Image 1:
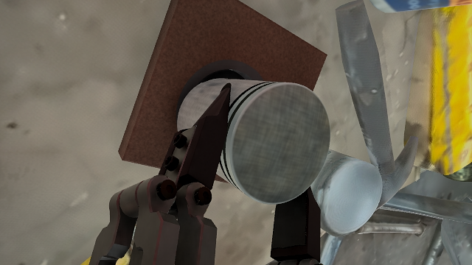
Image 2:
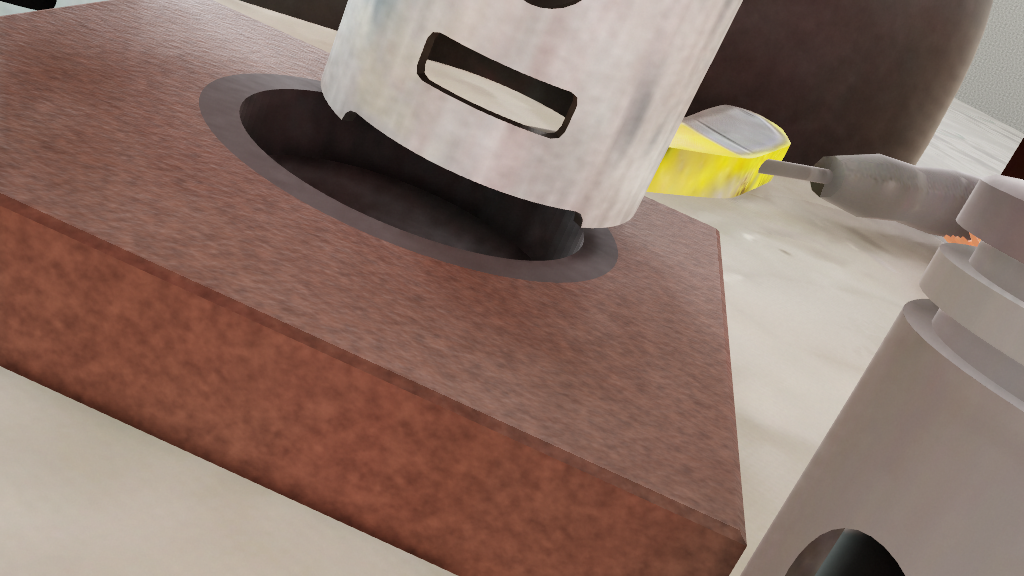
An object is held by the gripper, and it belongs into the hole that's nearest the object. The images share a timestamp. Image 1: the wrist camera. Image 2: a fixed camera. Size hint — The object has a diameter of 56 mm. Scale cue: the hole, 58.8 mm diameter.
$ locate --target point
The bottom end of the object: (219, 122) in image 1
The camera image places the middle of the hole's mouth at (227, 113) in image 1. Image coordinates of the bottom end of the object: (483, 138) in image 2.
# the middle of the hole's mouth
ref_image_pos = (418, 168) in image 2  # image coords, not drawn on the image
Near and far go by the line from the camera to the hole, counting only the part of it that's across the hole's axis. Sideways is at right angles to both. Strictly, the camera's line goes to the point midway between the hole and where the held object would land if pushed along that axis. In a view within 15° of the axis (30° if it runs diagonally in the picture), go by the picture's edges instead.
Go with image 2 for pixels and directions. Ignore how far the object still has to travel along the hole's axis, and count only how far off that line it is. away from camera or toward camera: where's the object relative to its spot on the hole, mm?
away from camera, 6 mm
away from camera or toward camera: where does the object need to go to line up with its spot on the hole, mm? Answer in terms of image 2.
toward camera, 6 mm
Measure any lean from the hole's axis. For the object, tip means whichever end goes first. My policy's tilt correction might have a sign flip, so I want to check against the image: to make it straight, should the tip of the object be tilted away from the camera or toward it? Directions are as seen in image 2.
The tip should be tilted toward the camera.
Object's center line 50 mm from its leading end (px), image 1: (262, 137)
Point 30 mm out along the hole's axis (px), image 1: (249, 123)
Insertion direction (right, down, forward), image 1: [-0.47, -0.24, 0.85]
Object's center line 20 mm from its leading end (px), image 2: (530, 26)
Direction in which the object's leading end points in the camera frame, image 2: [-0.38, 0.82, 0.41]
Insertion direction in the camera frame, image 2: [-0.38, 0.85, 0.36]
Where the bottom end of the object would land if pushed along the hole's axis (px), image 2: (467, 177)
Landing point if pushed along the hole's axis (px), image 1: (214, 119)
